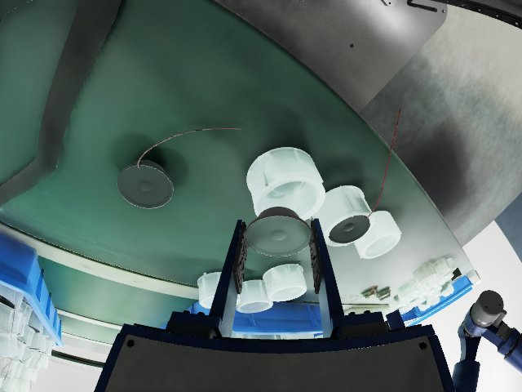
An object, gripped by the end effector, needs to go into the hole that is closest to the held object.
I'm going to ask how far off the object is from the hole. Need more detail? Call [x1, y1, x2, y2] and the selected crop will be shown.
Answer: [180, 110, 340, 270]
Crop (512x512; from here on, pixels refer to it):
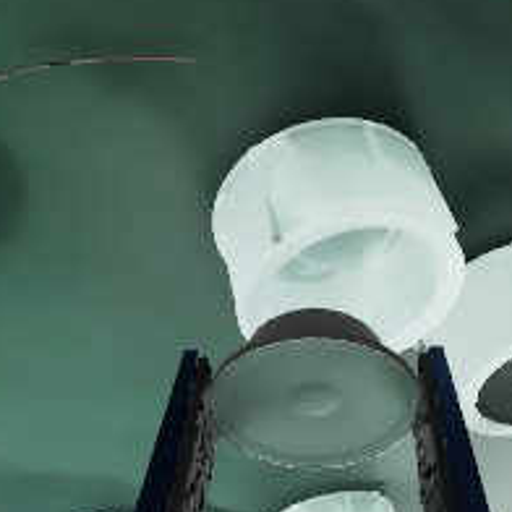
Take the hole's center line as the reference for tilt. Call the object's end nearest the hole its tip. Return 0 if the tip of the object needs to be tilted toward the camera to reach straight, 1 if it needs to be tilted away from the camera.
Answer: 0
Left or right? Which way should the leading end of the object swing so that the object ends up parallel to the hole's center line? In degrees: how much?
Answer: 11° left
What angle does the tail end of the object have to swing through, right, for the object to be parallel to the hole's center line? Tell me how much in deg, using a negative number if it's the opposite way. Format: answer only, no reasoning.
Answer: 11
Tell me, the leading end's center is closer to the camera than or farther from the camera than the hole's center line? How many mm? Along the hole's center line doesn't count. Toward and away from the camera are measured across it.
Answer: 0.2 mm farther
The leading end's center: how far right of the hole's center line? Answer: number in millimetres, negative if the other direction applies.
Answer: -13.8
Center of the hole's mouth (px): [354, 299]
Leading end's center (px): [314, 349]
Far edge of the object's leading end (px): [326, 389]
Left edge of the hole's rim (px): [264, 326]
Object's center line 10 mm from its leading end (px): [314, 379]
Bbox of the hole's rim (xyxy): [262, 229, 443, 359]
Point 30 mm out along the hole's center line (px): [383, 389]
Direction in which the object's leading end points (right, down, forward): [0.05, -0.68, 0.74]
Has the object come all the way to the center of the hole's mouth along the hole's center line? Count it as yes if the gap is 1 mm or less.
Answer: No
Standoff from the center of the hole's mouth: 12.0 mm
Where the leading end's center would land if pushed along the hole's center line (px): [304, 315]
